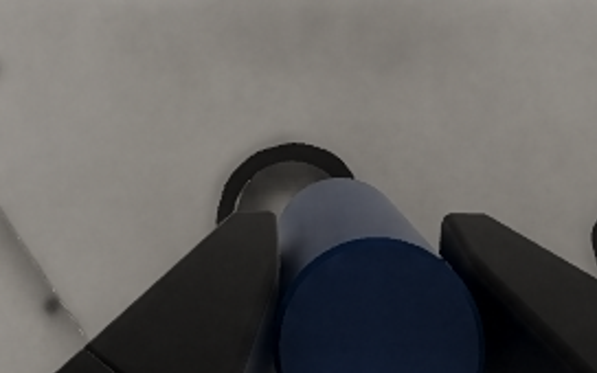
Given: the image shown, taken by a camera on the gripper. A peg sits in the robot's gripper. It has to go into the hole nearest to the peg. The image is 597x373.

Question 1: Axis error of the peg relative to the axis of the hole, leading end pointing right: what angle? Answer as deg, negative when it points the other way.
-2
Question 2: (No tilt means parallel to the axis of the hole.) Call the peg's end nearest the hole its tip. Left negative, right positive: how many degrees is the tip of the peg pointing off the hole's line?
-2°
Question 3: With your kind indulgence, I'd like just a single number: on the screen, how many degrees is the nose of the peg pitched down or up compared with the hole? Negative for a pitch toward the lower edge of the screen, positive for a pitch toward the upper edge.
+4°
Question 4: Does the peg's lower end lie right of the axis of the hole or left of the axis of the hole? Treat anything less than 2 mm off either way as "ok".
right
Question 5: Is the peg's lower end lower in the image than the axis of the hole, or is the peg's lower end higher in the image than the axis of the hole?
lower
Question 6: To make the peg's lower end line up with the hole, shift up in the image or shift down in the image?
up
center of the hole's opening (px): [291, 221]
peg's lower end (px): [340, 245]
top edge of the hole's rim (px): [291, 160]
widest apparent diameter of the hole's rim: 121 px
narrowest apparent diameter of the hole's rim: 117 px
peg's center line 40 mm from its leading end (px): [370, 320]
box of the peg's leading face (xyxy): [273, 177, 407, 315]
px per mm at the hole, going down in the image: 7.1
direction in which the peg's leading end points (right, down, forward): [-0.02, 0.11, 0.99]
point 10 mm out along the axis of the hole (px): [290, 226]
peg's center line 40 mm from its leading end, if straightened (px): [349, 289]
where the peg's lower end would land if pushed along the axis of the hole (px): [336, 227]
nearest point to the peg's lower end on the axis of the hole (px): [286, 238]
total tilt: 4°
